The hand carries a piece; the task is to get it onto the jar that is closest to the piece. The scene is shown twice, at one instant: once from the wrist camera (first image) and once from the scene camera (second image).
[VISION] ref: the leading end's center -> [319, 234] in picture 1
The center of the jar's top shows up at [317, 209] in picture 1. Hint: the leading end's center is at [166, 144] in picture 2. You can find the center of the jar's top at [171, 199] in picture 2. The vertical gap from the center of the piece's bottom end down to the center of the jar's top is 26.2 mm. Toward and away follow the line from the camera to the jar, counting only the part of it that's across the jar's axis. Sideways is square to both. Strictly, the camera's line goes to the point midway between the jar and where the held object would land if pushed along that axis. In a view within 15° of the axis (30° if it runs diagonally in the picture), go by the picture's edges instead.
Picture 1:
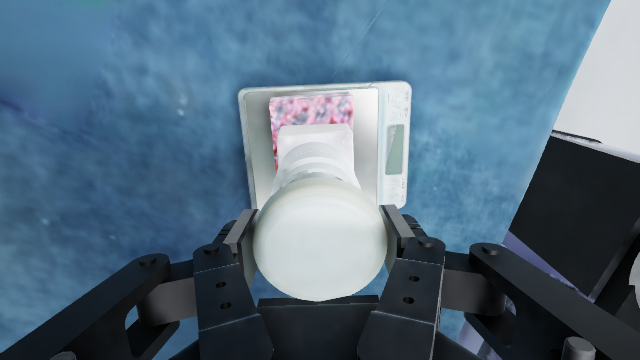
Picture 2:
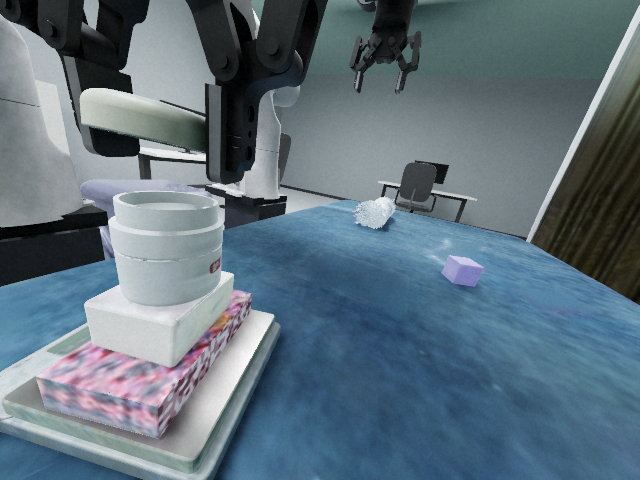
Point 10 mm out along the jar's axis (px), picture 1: [317, 218]
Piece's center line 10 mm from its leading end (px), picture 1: [320, 248]
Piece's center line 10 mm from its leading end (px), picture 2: [167, 121]
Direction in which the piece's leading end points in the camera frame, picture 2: [-0.21, 0.95, 0.25]
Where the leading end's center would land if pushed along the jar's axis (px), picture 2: [170, 199]
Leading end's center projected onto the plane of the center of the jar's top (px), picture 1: [317, 209]
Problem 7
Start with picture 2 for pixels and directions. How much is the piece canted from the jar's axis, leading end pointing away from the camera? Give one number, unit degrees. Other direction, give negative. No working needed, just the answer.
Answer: -2.0
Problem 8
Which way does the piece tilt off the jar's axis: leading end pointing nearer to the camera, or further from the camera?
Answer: Nearer
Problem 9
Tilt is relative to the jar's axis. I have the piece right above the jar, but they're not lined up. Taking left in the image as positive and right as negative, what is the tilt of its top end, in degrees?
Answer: -4.7°
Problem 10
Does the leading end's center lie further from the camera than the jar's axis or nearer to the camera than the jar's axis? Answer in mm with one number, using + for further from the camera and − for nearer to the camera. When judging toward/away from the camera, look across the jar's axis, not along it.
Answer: 0.0
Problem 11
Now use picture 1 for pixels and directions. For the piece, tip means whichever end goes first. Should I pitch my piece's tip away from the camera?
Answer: Yes.
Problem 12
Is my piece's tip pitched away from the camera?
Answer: No.
